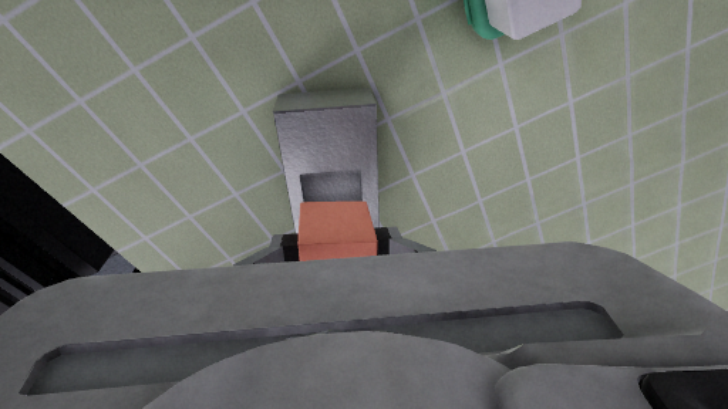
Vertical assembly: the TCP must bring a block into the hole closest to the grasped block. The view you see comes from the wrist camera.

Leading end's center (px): (334, 229)
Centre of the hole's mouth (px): (332, 198)
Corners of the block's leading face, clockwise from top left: (299, 202), (367, 199), (365, 252), (304, 255)
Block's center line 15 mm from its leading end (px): (335, 246)
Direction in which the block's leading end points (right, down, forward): [-0.10, -0.53, 0.84]
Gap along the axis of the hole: 35.2 mm
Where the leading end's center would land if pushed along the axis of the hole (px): (332, 195)
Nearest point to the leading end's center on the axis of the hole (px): (335, 231)
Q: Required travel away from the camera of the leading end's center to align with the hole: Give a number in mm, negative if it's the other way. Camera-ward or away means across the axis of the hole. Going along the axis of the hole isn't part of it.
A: 2.0
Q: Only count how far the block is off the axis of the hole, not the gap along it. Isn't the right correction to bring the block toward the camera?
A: No
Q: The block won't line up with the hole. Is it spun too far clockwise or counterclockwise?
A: It's spun 4° too far clockwise.
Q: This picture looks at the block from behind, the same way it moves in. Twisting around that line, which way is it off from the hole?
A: Clockwise.
